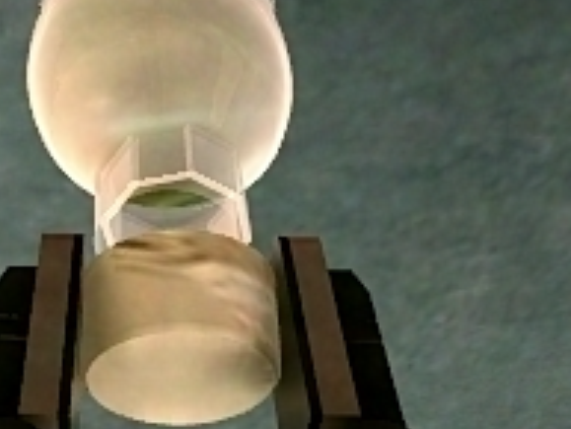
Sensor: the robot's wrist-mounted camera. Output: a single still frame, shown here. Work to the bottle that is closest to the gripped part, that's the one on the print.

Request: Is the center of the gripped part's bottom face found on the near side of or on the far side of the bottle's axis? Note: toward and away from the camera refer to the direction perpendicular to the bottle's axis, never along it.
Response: far side
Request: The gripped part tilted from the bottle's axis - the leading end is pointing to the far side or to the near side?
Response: near side
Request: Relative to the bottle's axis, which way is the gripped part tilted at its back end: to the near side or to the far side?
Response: far side
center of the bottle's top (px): (176, 230)
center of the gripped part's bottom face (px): (179, 288)
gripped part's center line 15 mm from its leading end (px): (180, 370)
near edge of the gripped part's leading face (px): (175, 229)
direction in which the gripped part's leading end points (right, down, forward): [-0.01, -0.77, 0.63]
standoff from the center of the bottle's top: 11 mm
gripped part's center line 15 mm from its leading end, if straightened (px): (182, 359)
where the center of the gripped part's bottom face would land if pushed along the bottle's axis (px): (176, 243)
